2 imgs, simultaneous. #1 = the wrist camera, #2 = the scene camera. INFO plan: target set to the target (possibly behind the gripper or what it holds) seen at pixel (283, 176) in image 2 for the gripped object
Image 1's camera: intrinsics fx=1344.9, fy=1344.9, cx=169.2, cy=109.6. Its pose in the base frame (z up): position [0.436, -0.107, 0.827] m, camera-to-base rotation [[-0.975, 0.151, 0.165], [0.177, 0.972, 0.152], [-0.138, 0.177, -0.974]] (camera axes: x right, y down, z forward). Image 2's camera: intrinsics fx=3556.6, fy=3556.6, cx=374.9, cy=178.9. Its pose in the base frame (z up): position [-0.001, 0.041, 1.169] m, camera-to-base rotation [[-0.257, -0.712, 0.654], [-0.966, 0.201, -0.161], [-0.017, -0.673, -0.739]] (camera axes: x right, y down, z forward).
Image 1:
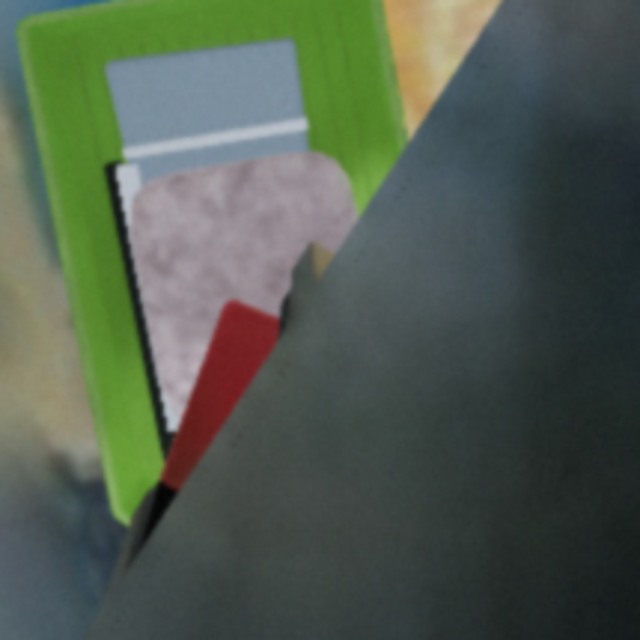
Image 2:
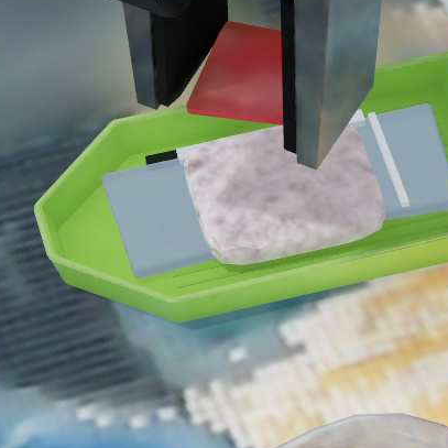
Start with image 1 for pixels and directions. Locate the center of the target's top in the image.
[252, 298]
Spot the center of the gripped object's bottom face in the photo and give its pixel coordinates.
[295, 430]
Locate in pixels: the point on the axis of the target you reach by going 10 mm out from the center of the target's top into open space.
[246, 323]
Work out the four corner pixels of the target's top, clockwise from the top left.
[127, 197], [337, 164], [378, 400], [172, 425]
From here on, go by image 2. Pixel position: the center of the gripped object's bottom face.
[262, 81]
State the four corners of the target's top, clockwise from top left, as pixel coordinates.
[185, 142], [345, 109], [383, 210], [219, 245]
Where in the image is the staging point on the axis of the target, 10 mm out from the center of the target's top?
[281, 141]
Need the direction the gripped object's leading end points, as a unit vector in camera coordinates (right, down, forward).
[-0.01, 0.67, 0.74]
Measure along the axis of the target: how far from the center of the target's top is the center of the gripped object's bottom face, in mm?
34.8 mm
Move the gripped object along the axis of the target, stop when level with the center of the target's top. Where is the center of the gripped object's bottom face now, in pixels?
[269, 205]
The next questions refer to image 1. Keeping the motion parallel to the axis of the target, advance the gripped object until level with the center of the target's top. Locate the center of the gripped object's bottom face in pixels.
[307, 323]
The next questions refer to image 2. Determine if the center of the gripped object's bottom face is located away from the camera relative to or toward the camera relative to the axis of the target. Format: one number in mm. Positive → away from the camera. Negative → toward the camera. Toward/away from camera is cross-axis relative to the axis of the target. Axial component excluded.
-7.4
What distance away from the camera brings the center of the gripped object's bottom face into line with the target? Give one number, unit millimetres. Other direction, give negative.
7.4
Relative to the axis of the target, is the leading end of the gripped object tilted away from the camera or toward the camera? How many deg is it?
0 degrees
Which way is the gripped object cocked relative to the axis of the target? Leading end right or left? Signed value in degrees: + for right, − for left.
-1
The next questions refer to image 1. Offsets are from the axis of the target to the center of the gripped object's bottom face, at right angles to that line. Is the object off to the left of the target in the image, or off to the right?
It's off to the right.
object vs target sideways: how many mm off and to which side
7.7 mm, right
